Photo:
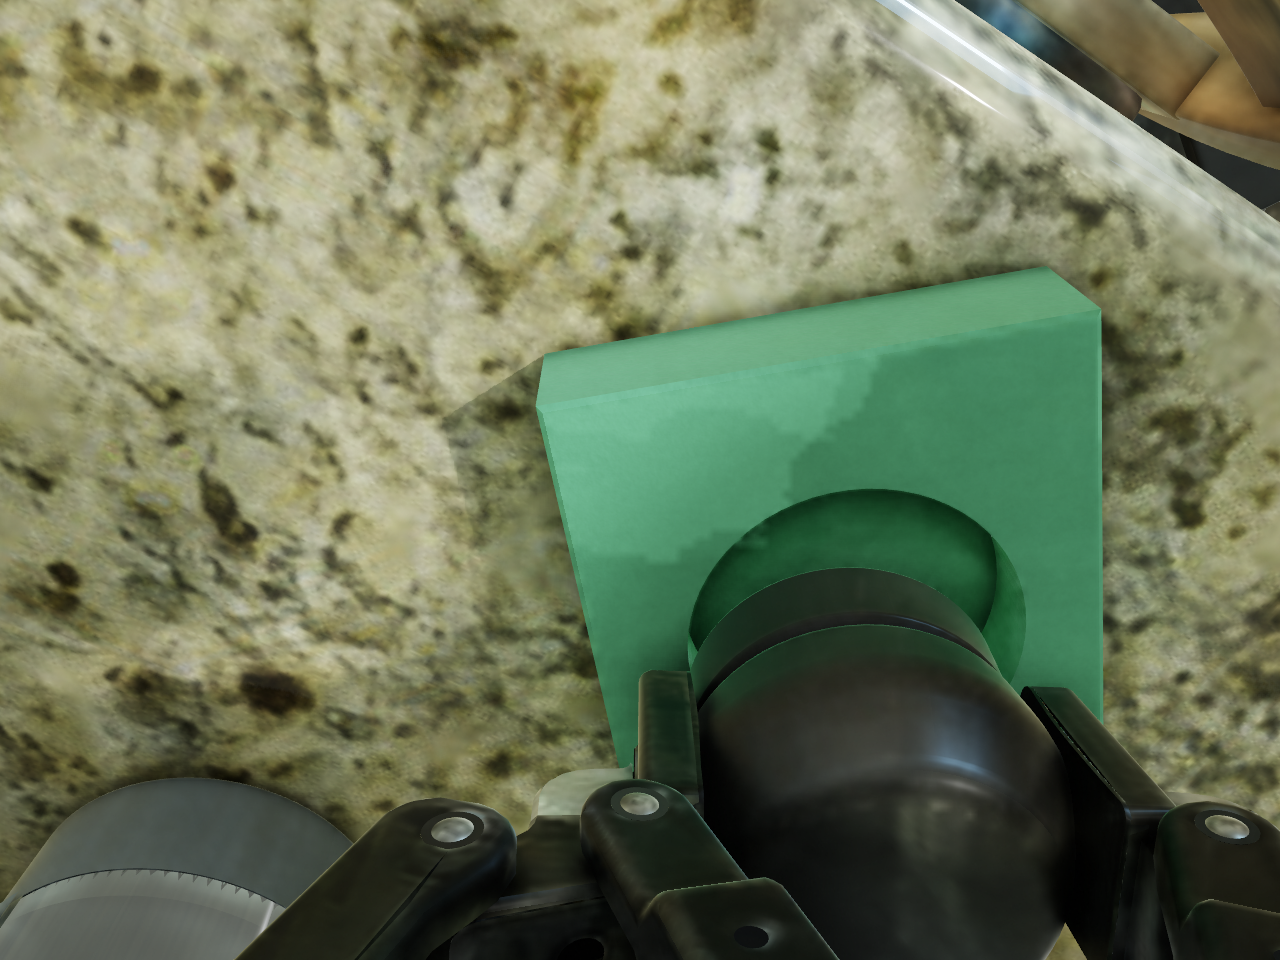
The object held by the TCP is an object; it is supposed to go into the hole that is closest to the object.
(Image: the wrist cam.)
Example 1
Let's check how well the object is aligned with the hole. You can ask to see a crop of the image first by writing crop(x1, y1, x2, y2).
crop(440, 200, 1200, 960)
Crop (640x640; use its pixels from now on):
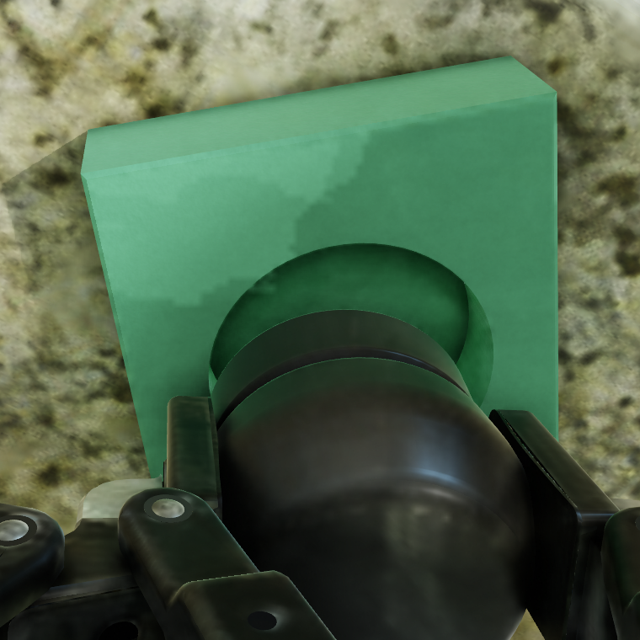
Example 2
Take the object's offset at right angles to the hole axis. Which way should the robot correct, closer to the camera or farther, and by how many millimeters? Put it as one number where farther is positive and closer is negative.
-3.0 mm
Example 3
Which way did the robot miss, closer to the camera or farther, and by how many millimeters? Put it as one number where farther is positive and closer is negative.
+3.0 mm
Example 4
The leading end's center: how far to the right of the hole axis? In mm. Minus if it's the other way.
-5.3
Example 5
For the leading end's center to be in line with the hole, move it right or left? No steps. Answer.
Right
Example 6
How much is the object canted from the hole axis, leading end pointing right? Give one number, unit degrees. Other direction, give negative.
2
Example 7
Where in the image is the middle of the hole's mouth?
(351, 372)
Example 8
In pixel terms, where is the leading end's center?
(336, 421)
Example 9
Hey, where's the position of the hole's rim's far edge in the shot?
(384, 480)
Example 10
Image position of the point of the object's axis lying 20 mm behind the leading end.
(353, 496)
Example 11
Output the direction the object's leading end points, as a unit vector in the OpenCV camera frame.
[0.01, -0.43, 0.90]
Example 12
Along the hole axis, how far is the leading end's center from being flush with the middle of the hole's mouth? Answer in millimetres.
9.1 mm
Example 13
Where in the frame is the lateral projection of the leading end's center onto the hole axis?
(360, 400)
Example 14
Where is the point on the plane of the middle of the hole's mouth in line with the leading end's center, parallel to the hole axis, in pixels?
(327, 392)
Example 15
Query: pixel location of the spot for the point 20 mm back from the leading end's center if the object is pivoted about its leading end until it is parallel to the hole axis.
(357, 496)
